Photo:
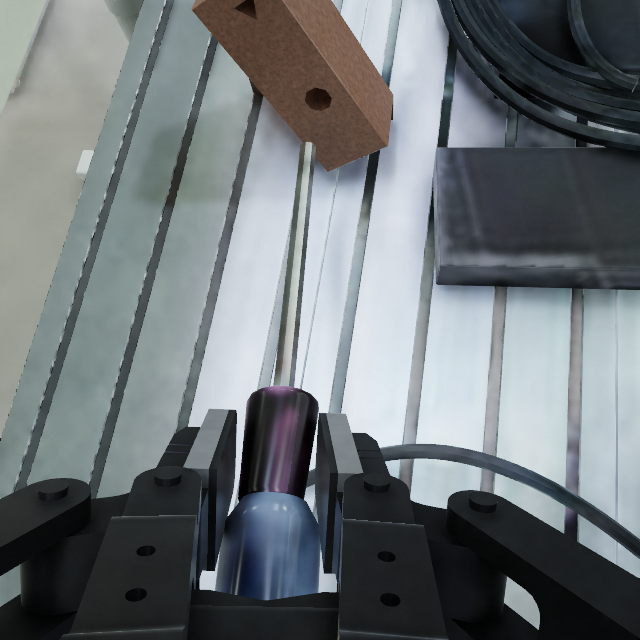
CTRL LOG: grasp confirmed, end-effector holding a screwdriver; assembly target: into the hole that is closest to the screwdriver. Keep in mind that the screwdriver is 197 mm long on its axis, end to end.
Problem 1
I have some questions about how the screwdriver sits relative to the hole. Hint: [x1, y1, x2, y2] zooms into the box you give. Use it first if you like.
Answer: [200, 30, 380, 210]
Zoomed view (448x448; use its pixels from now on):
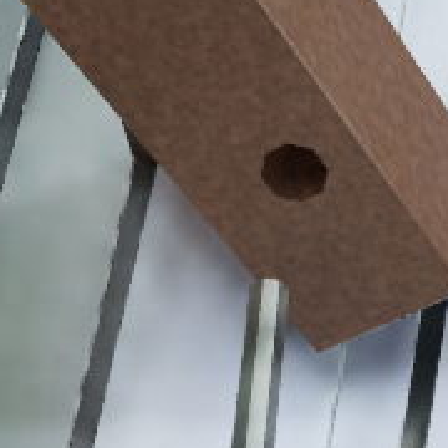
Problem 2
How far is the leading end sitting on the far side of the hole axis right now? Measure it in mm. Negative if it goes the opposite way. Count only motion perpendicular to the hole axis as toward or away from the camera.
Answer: -0.4
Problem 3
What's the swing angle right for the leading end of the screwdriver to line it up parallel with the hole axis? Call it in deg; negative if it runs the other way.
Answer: 4
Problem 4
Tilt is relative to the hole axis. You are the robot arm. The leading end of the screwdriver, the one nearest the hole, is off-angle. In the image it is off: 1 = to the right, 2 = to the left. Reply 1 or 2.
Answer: 2
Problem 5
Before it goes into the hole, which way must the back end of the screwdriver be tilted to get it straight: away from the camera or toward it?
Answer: The back end must be tilted 2° away from the camera.
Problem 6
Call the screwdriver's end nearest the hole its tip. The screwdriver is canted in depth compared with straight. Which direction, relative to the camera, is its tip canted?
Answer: Away from the camera
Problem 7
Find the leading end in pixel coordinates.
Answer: (268, 294)
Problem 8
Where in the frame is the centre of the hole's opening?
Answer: (294, 173)
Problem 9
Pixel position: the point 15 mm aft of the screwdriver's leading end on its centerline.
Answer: (261, 365)
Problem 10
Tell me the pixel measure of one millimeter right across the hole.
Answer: 6.5
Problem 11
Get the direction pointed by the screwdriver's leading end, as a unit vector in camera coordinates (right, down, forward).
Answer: [0.05, -0.82, 0.57]
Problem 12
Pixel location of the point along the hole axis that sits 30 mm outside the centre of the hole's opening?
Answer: (266, 305)
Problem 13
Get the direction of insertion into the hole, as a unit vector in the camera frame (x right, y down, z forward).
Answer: [0.13, -0.83, 0.54]
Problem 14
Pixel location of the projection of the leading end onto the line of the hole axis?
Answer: (268, 296)
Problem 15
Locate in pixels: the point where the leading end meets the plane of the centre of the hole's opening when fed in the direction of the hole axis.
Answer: (294, 171)
